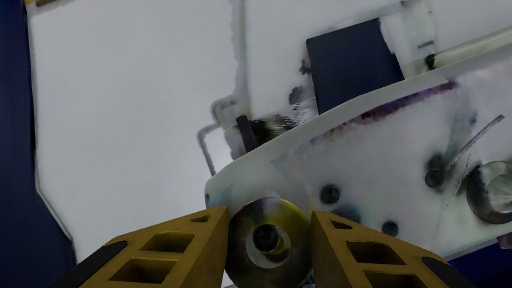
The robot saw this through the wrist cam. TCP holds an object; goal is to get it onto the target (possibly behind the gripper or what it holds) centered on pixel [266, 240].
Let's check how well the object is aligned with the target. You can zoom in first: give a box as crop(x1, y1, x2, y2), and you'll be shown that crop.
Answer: crop(210, 138, 360, 288)
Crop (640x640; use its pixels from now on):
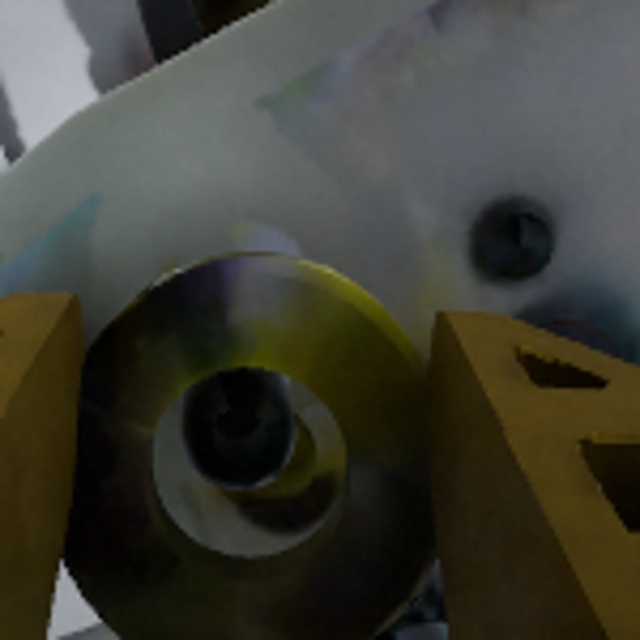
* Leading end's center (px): (244, 451)
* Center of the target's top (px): (240, 435)
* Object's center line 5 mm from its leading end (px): (243, 470)
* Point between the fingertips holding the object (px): (254, 350)
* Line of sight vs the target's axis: 22°
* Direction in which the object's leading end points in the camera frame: [0.07, 0.07, 1.00]
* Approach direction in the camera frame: [-0.01, -0.01, 1.00]
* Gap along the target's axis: 4.2 mm
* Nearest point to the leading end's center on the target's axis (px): (243, 454)
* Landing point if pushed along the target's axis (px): (242, 433)

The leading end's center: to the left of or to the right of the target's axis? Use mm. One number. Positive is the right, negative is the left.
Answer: +0.2

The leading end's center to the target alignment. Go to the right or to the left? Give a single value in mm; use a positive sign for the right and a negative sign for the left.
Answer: -0.2

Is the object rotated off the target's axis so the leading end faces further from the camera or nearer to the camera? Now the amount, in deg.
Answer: Further, 5°
